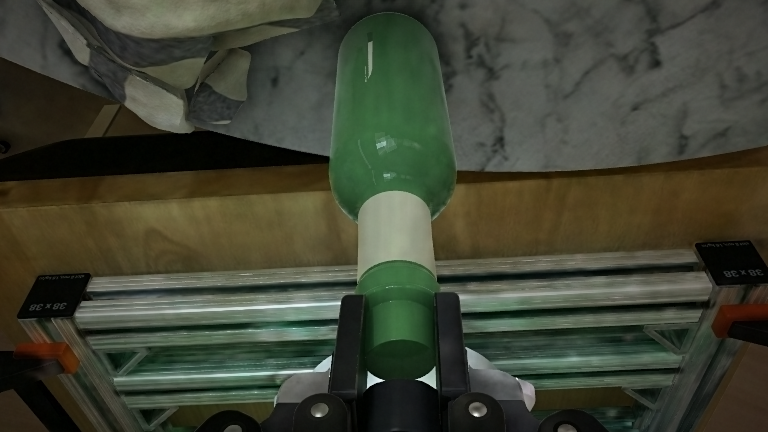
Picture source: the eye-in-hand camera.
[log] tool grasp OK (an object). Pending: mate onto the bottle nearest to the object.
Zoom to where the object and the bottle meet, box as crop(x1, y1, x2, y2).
crop(310, 262, 480, 432)
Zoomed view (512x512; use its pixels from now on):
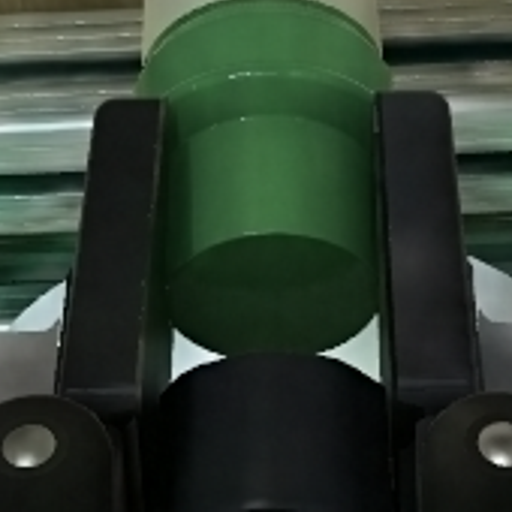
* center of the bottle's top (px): (272, 300)
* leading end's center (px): (275, 423)
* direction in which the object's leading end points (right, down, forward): [0.01, -0.64, 0.77]
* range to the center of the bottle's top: 17.6 cm
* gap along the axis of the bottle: 10.6 mm
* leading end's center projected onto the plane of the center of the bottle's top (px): (271, 320)
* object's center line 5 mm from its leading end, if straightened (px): (278, 474)

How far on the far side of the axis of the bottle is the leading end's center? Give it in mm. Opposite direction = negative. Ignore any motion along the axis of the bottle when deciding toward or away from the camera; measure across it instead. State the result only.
3.1

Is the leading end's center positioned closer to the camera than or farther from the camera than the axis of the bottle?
farther

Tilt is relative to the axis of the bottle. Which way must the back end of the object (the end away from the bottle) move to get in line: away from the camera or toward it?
Away from the camera

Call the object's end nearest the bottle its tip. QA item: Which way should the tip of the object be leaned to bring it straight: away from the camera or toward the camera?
The tip should be leaned 2° toward the camera.
